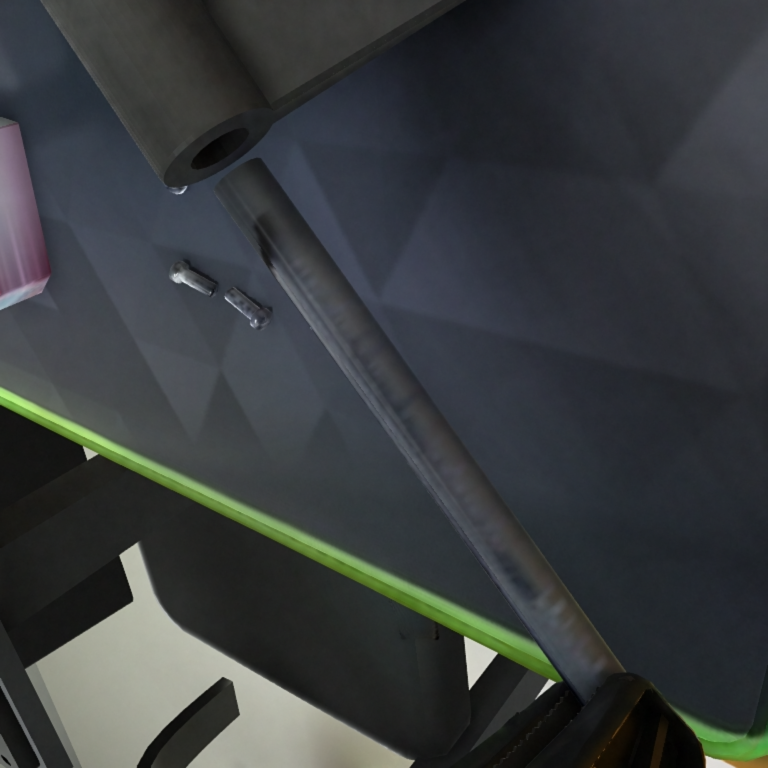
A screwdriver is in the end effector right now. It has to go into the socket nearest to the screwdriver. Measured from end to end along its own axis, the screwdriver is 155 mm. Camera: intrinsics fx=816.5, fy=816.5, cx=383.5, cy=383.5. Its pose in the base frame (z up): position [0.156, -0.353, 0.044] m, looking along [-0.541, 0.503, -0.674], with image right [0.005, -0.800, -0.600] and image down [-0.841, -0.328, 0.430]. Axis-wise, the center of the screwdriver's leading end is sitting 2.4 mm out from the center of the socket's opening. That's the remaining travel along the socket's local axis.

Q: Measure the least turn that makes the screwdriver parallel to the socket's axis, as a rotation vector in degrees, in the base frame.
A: [-1, 1, -1]
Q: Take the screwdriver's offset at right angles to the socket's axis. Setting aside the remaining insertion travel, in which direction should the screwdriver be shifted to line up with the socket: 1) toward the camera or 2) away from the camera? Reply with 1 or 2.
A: 1
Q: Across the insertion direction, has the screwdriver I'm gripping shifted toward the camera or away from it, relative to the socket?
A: It has shifted away from the camera.
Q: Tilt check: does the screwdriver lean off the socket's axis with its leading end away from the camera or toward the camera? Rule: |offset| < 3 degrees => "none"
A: none
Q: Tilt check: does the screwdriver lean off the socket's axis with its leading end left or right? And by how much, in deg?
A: Left, 2 degrees
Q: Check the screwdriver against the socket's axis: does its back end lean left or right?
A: Right
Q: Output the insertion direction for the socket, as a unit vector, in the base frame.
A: [0.72, 0.70, 0.00]
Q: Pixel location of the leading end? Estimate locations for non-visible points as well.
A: (237, 175)
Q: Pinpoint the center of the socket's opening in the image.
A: (220, 149)
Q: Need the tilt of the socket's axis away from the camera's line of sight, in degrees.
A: 73 degrees
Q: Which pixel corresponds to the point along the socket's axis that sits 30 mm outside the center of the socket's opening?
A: (362, 363)
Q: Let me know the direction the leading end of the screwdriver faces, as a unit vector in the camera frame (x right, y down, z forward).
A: [-0.58, -0.81, -0.05]
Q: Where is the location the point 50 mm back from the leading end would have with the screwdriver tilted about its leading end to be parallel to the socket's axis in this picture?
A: (461, 512)
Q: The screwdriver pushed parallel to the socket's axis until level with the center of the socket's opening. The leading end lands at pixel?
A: (226, 159)
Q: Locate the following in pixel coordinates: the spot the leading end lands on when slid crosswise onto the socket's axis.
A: (231, 166)
